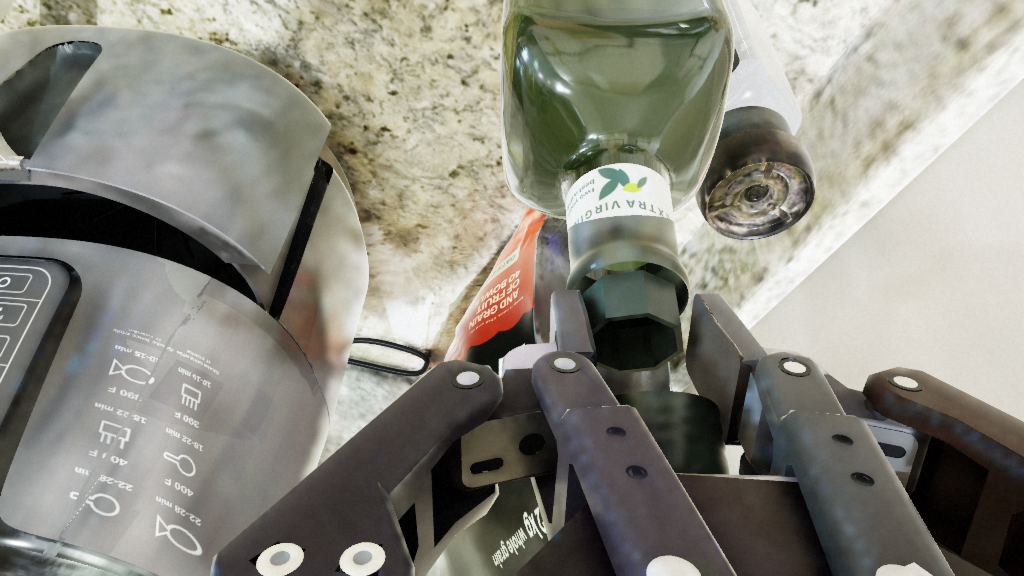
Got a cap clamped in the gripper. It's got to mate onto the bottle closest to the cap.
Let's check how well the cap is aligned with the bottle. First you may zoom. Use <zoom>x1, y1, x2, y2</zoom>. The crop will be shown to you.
<zoom>520, 260, 730, 470</zoom>
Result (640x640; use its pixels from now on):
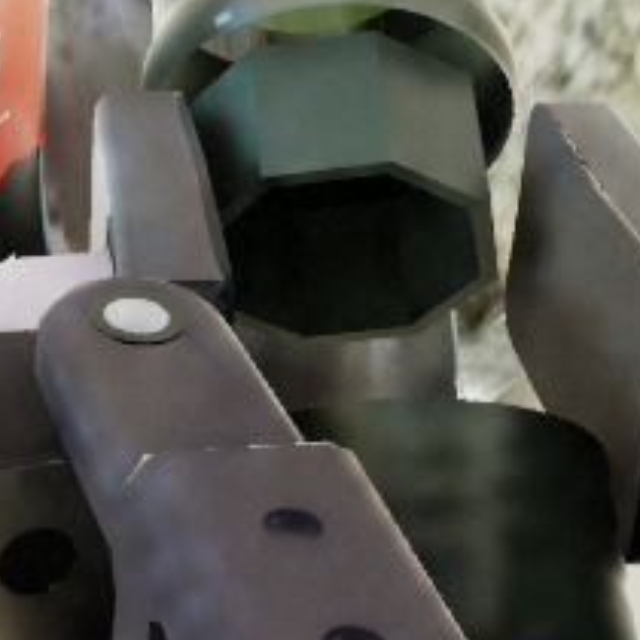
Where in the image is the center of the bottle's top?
[344, 259]
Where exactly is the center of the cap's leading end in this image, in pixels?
[391, 474]
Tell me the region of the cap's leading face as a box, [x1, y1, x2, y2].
[181, 397, 608, 538]
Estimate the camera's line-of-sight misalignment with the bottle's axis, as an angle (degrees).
55°
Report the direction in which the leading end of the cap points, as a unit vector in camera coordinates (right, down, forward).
[0.01, -0.87, 0.50]
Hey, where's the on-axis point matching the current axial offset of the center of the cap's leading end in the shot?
[366, 474]
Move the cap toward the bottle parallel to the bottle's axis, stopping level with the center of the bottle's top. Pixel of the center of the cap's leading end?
[367, 258]
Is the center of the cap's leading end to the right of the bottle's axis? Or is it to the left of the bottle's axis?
right
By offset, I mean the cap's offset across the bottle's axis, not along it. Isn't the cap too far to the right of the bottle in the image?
Yes
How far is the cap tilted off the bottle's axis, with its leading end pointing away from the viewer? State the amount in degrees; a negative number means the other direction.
-11
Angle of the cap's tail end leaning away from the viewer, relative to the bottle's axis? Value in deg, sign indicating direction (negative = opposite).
11
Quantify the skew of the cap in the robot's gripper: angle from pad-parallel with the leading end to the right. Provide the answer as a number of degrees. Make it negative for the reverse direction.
-1
